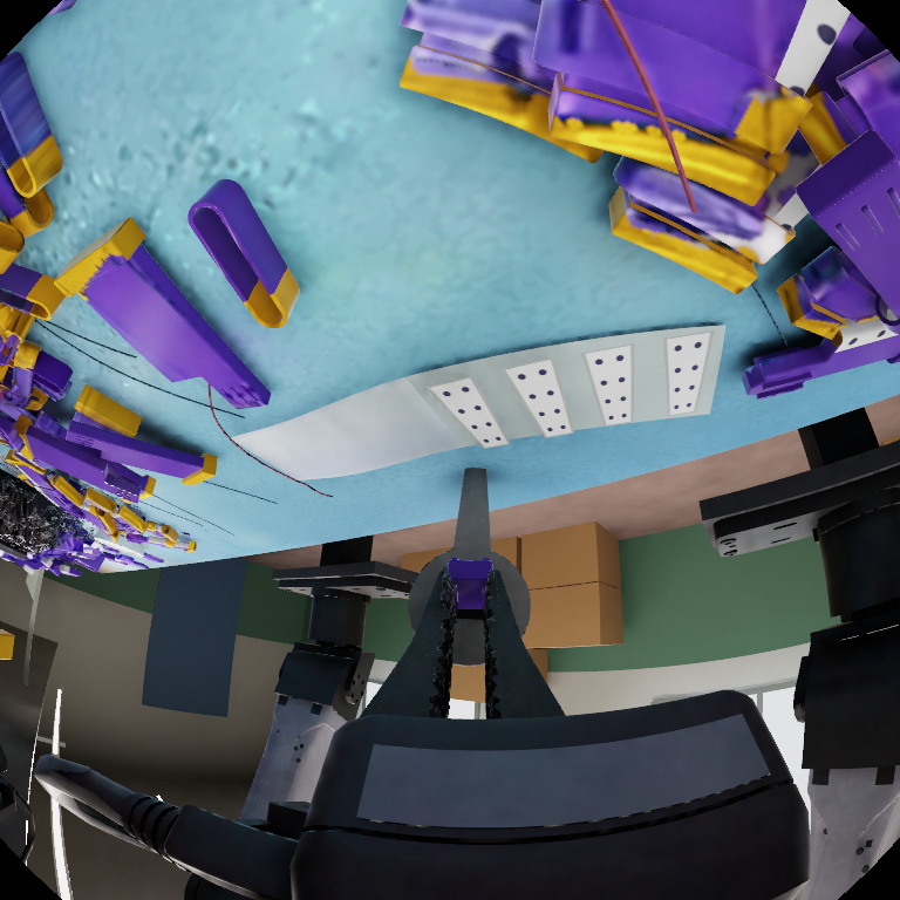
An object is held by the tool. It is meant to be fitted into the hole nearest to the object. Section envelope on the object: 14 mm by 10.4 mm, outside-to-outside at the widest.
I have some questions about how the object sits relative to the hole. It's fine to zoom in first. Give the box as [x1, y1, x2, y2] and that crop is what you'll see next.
[430, 550, 550, 670]
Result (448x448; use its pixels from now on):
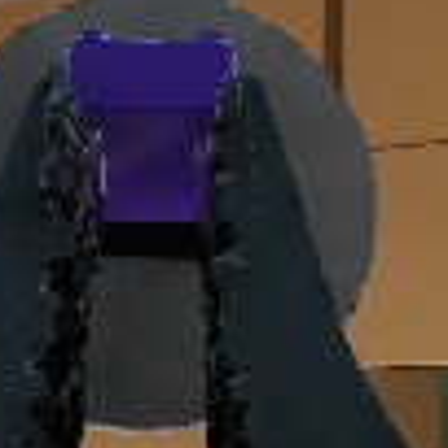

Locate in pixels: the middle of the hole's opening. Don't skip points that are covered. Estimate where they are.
(147, 208)

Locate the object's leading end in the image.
(151, 190)

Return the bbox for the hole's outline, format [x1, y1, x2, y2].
[76, 155, 218, 260]

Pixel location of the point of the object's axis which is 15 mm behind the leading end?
(150, 120)

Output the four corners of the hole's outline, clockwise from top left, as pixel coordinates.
(82, 155), (218, 160), (214, 260), (76, 254)

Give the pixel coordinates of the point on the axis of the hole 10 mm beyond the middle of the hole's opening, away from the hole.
(146, 197)

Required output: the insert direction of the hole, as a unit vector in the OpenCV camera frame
[0.05, 0.47, 0.88]

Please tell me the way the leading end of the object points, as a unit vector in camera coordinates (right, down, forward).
[0.05, 0.72, 0.69]

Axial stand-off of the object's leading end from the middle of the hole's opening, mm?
Can't tell exactly from nearly end-on: probably 10 to 28 mm. A look from the side would settle it.

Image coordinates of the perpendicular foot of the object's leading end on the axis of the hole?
(146, 184)

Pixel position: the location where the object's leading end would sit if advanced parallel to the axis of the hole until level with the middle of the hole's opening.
(152, 213)

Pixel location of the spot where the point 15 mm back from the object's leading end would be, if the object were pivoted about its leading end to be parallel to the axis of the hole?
(150, 170)

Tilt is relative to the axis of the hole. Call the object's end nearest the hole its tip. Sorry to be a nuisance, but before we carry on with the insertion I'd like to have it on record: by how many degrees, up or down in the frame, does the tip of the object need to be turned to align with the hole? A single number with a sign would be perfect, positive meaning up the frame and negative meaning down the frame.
+18°

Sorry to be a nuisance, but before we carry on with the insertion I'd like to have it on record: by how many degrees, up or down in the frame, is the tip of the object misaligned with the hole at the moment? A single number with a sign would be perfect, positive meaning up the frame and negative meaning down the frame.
-18°

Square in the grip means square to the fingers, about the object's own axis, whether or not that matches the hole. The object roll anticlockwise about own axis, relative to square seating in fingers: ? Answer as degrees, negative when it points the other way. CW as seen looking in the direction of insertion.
-1
